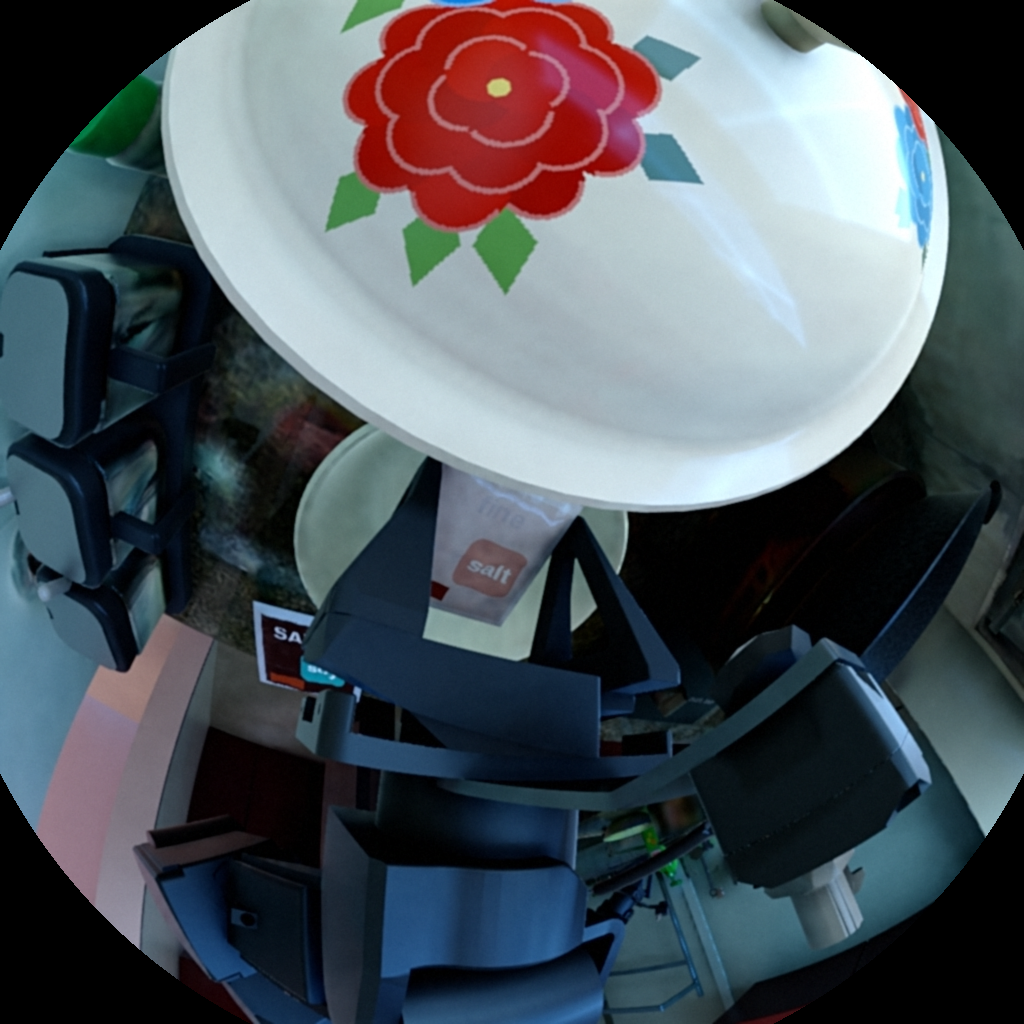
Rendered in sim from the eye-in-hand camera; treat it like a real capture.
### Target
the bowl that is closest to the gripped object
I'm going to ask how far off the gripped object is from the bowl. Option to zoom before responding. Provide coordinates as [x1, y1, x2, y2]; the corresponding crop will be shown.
[120, 190, 730, 800]
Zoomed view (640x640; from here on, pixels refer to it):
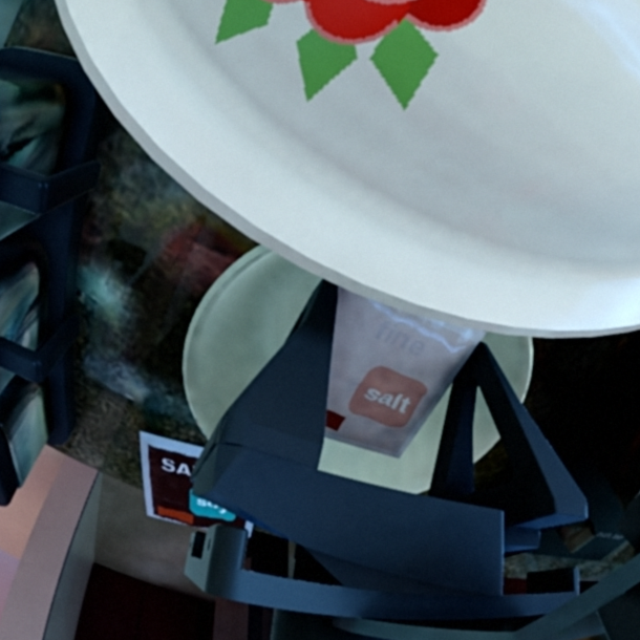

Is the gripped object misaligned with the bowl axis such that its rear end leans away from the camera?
No

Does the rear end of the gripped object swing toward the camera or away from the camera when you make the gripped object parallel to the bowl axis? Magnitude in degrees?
4° away

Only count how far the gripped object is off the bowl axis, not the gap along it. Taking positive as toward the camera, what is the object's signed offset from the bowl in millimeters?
+21 mm

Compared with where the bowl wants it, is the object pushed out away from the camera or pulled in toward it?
Pulled in

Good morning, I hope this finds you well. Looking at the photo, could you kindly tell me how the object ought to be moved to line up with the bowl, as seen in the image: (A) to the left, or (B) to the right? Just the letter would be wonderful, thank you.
A

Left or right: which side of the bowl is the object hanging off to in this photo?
right

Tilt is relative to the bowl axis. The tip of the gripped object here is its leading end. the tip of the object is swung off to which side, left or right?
left

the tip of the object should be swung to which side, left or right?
right

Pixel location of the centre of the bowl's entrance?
[362, 399]

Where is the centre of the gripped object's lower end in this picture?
[373, 376]

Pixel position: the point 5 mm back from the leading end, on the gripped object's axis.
[375, 383]

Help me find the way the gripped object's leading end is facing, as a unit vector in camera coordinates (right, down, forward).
[-0.23, -0.46, 0.86]

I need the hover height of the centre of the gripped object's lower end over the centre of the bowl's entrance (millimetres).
12

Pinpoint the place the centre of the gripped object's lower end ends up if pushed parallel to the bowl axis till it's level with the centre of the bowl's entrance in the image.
[370, 359]

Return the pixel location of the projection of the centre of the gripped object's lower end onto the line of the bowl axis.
[364, 417]
